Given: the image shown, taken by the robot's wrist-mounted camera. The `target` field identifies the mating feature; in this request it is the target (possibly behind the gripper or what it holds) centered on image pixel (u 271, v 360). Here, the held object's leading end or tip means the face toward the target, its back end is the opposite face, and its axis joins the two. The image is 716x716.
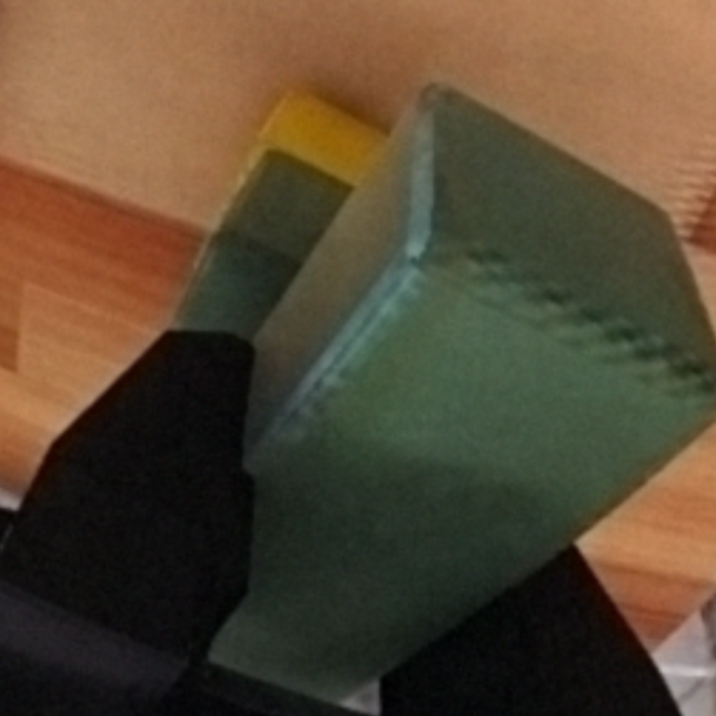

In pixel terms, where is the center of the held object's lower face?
[344, 412]
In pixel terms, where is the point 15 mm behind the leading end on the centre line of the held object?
[331, 505]
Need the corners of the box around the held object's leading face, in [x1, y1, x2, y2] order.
[121, 67, 672, 599]
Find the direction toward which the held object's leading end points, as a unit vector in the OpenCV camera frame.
[0.13, -0.45, 0.88]
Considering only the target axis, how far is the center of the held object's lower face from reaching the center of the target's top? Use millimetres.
7.9 mm
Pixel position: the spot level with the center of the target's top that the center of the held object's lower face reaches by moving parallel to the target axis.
[354, 373]
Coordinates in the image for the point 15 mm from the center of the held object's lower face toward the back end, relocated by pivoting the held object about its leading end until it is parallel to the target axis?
[323, 498]
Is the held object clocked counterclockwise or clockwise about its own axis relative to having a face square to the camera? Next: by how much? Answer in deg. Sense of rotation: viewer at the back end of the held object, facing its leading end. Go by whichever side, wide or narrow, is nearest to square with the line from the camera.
23.9 degrees clockwise
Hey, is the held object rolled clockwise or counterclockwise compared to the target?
clockwise
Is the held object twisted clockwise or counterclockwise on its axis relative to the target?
clockwise
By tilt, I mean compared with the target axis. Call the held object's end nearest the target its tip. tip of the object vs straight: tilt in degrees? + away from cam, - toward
-3.1°
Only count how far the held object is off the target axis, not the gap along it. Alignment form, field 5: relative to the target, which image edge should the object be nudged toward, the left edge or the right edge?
Left edge
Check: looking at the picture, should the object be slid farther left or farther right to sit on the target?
Farther left
